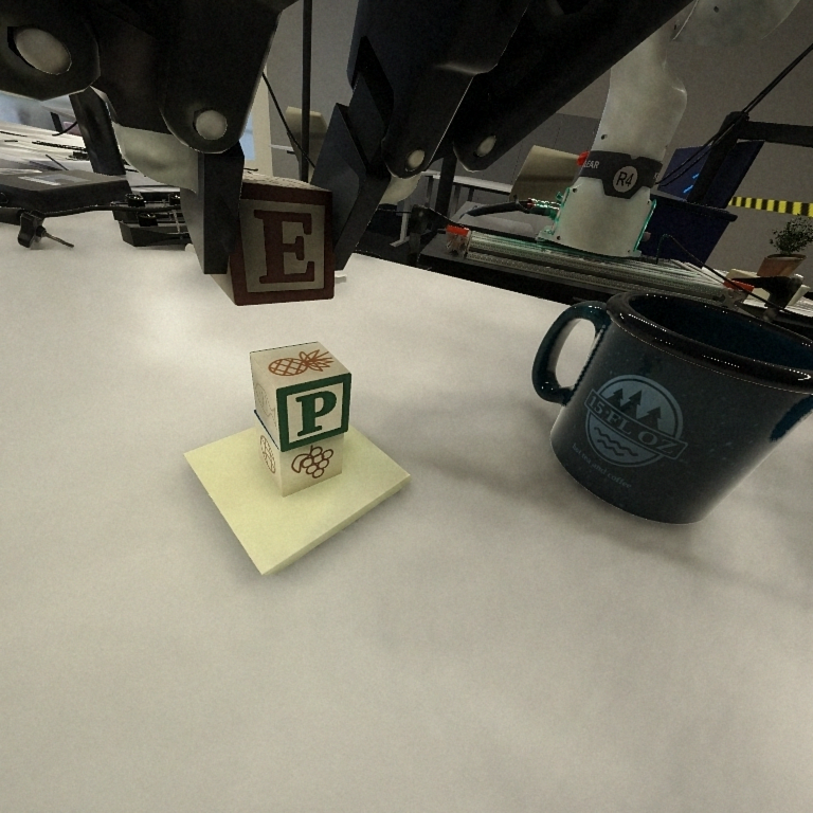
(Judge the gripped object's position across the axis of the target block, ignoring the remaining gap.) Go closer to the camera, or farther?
Farther.

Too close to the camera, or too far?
Too close.

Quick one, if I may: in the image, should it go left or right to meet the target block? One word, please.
right

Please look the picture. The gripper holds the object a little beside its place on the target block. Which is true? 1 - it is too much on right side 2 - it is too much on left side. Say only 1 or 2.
2

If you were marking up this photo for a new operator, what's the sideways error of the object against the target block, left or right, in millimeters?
Left, 8.4 mm
